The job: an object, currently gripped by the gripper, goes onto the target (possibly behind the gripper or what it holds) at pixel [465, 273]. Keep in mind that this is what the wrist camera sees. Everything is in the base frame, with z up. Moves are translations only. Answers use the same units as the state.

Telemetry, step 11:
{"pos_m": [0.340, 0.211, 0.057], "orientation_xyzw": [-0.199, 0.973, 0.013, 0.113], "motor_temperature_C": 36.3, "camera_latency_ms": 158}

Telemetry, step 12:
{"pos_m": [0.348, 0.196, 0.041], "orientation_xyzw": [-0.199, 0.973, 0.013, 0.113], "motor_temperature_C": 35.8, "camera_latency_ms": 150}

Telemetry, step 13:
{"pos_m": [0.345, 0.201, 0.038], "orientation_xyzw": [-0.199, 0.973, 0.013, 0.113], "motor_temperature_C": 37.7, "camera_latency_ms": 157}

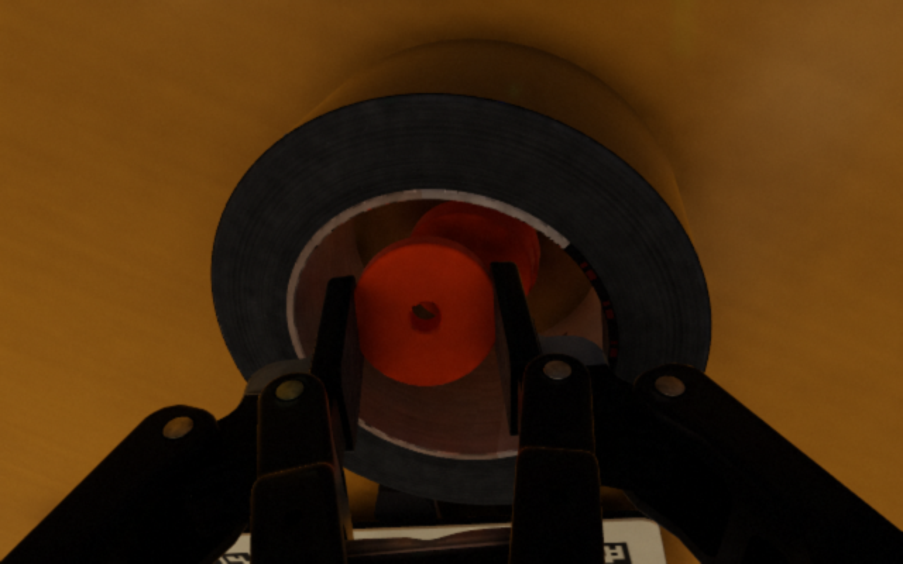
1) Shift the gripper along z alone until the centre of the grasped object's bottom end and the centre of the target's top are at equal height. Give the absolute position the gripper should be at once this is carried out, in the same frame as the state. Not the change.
[0.345, 0.201, 0.022]

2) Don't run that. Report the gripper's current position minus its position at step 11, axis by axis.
[0.005, -0.010, -0.019]

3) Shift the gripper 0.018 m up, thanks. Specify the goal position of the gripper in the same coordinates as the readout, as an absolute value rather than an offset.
[0.345, 0.201, 0.056]
